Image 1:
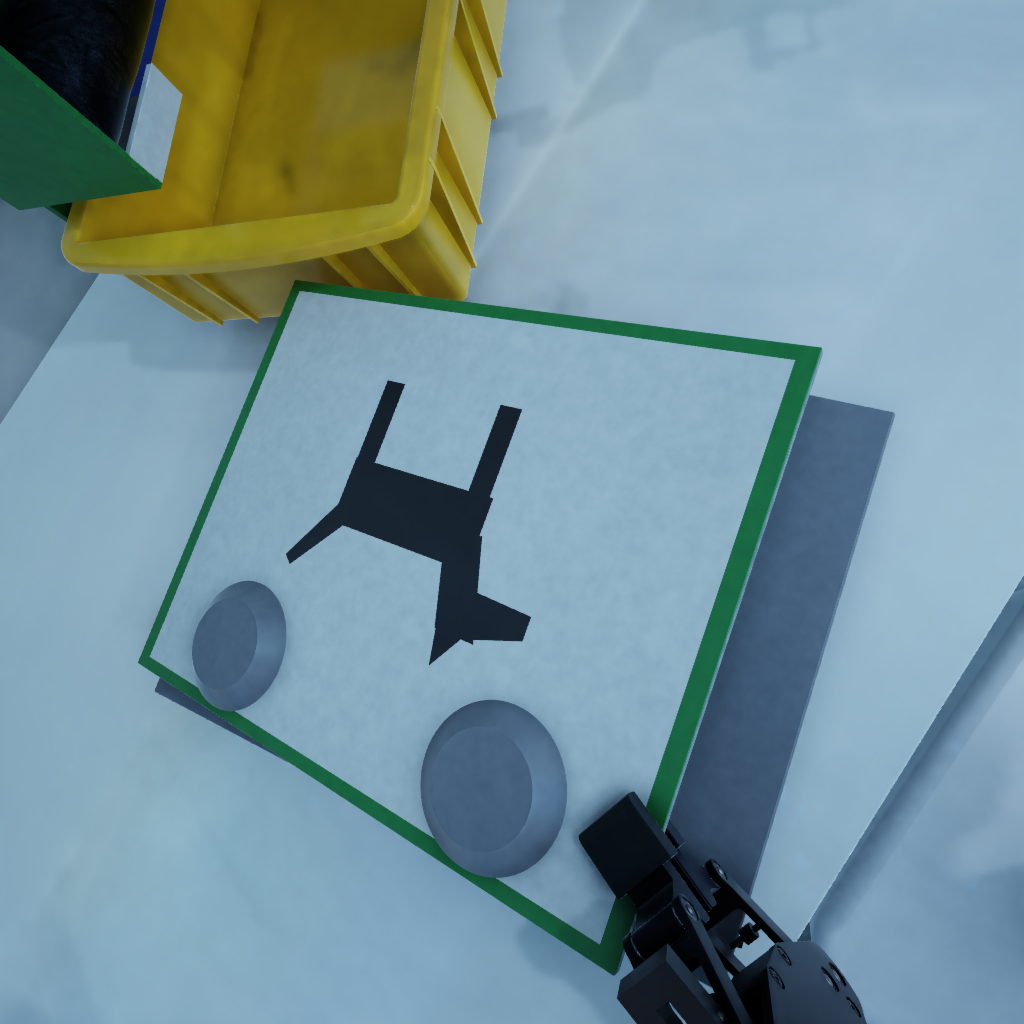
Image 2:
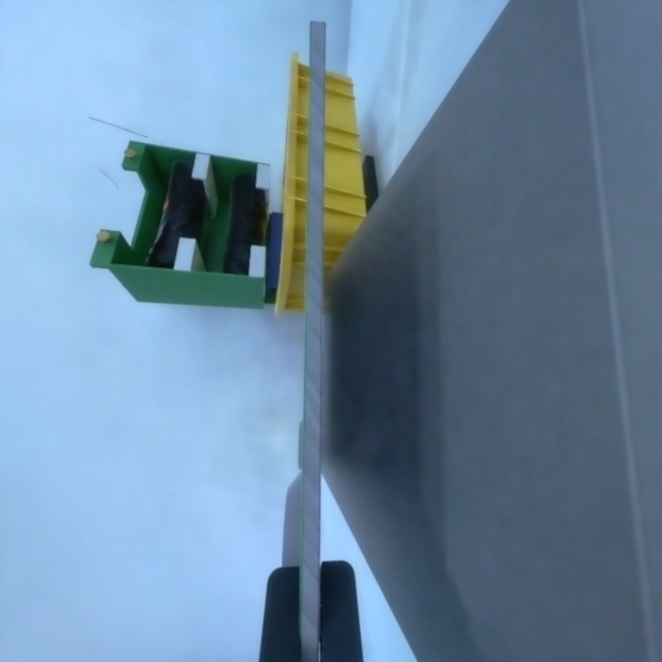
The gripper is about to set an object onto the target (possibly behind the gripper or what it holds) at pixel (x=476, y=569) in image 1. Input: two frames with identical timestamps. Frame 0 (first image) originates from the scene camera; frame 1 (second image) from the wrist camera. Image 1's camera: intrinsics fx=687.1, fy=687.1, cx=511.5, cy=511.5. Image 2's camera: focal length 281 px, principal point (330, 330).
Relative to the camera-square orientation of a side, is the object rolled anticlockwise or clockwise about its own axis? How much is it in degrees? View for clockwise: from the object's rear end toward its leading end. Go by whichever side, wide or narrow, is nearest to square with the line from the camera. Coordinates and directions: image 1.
Anticlockwise, 1°

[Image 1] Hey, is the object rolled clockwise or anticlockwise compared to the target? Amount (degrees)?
Clockwise, 1°

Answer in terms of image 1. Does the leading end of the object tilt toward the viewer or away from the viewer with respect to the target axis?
Toward

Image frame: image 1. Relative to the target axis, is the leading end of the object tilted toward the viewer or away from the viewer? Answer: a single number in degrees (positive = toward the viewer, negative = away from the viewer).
9

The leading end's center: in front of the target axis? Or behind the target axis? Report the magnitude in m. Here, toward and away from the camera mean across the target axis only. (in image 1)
Behind, 0.0143 m

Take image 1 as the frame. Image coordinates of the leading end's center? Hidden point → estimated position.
(418, 538)

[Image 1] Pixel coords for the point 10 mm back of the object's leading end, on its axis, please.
(402, 532)

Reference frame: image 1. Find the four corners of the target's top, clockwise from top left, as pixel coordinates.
(315, 290), (898, 410), (722, 997), (151, 692)

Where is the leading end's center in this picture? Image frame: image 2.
(314, 367)

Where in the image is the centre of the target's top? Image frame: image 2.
(362, 374)

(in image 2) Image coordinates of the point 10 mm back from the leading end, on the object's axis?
(298, 367)

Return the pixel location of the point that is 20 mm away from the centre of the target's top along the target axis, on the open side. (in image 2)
(329, 373)

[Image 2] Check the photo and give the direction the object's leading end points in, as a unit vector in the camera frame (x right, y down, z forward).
[1.00, 0.01, 0.07]

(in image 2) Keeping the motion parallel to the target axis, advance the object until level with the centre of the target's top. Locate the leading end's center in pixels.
(355, 368)

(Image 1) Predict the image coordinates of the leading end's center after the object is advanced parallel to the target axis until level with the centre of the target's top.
(447, 550)

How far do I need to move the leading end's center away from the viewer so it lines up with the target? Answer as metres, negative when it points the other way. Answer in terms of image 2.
-0.0141

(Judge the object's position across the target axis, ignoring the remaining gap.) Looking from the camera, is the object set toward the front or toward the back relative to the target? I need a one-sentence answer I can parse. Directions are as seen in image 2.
It is set toward the back.

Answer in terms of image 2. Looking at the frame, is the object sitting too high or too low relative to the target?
Too high

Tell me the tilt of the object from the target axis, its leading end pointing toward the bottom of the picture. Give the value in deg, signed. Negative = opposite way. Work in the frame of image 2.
-1

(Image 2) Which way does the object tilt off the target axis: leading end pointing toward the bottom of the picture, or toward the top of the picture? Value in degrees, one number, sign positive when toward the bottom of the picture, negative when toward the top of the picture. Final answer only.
-1
